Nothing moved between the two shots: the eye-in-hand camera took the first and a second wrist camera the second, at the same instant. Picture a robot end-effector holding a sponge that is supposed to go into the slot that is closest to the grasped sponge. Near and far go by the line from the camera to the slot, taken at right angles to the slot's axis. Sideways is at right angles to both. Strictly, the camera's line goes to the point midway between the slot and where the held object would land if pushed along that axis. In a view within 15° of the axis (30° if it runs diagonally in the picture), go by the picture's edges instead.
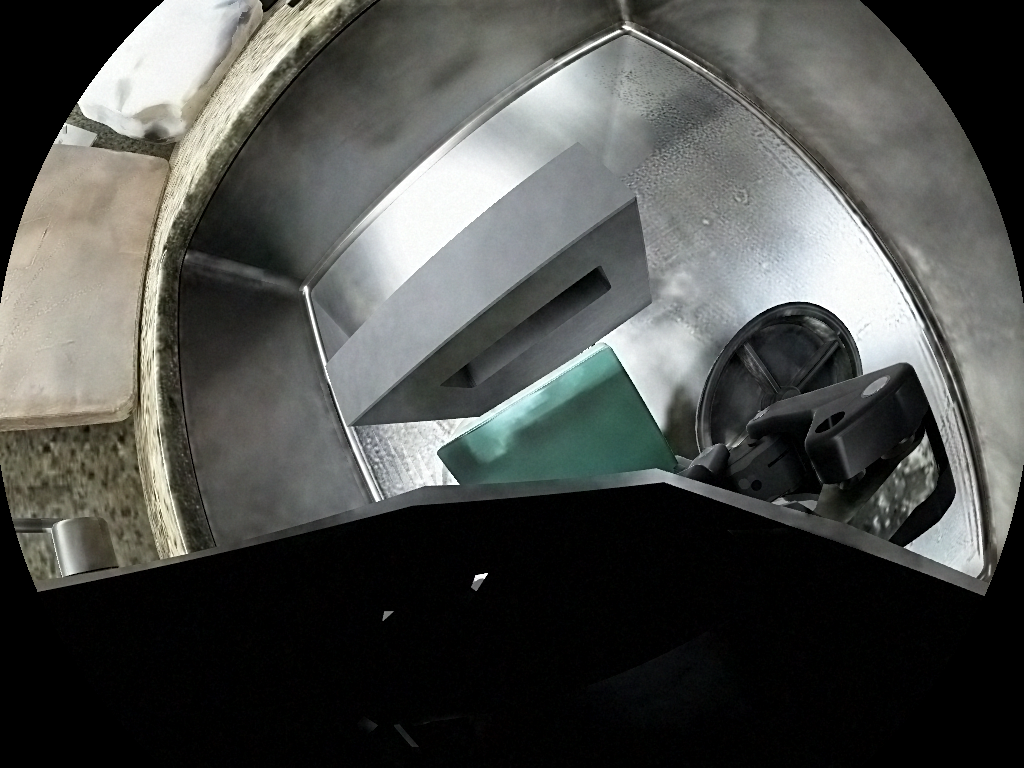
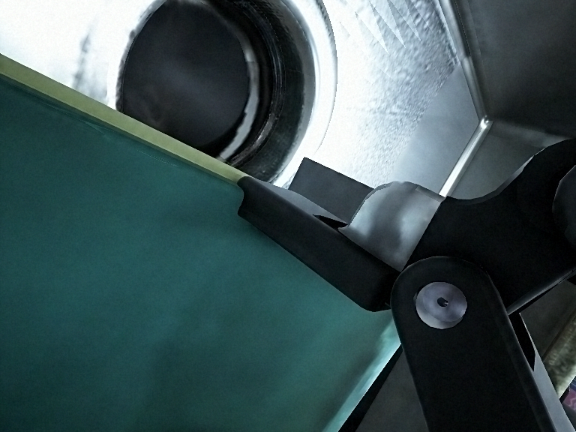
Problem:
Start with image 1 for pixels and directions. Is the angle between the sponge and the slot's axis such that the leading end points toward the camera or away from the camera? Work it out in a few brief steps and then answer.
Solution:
If it were straight, the sponge would be seen about 78° from end-on
It's seen about 97° from end-on
Its back end leans 97 - 78 = 19° away from the camera, so its leading end points toward the camera
=> Toward
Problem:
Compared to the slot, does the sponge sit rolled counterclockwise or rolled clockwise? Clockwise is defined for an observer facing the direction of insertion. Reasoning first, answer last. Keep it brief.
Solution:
Across its leading end, its midline runs from (445, 440) to (605, 339)
Matched to the slot, that would run from (448, 438) to (605, 340)
So it's rolled about 4° clockwise
=> Clockwise
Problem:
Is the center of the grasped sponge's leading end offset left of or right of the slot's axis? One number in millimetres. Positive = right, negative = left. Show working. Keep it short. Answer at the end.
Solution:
Leading end at (520, 393), slot at (528, 334)
Gap along the axis ≈ 17.9 mm
Pushed straight in, it lands at (496, 353)
Its miss has a component of 36.4 px left
Scale that way ≈ 2.68 px/mm
Offset = 36.4 / 2.68 = 13.6 mm
=> -13.6
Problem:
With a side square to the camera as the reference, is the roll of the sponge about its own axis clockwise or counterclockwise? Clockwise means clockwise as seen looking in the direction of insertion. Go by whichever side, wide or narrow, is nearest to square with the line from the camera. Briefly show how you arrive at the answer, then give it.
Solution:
Across its leading end, its midline runs from (445, 440) to (605, 339)
Square to the camera, that would run from (440, 447) to (600, 339)
So it's rolled about 15° counterclockwise
=> Counterclockwise
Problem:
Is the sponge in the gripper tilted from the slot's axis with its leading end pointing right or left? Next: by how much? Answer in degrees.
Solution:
Left, 3°
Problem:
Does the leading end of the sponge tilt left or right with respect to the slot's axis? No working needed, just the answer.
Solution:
Left
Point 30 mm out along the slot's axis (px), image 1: (570, 403)
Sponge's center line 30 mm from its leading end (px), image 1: (564, 459)
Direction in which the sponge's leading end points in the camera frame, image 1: [-0.56, -0.82, -0.08]
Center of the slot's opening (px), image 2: (358, 357)
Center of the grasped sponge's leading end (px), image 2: (362, 343)
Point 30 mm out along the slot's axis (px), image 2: (320, 371)
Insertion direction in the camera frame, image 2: [0.60, 0.17, 0.78]
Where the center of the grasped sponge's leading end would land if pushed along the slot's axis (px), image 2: (381, 337)
